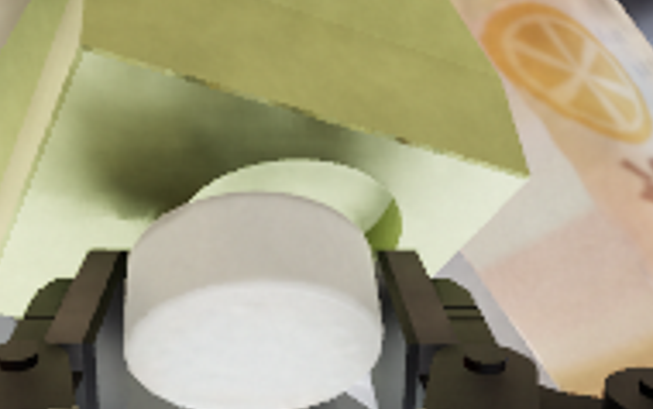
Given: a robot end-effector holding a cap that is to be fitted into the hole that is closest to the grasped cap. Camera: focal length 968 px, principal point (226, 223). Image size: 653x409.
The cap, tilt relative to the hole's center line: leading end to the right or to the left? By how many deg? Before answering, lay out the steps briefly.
Leading end at (248, 267)
10 mm back along its center line: (251, 320)
If it were straight, that would be at (251, 319)
The difference has a component of 0.1 px to the right
At about 6.52 px/mm, that's 0.1 / 6.52 = 0.0 mm
Its rear end leans asin(0.0 / 10) = 0° that way
Final answer: 0 degrees
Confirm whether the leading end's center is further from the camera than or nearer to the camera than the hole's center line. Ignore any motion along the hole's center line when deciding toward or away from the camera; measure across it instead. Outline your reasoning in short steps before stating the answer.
Leading end at (248, 267), hole at (287, 237)
Gap along the axis ≈ 13.4 mm
Pushed straight in, it lands at (245, 203)
Its miss has a component of 37.5 px nearer to the camera
Scale that way ≈ 3.66 px/mm
Offset = 37.5 / 3.66 = 10.2 mm
Final answer: nearer
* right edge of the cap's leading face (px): (370, 258)
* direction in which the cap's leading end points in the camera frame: [-0.03, -0.78, 0.62]
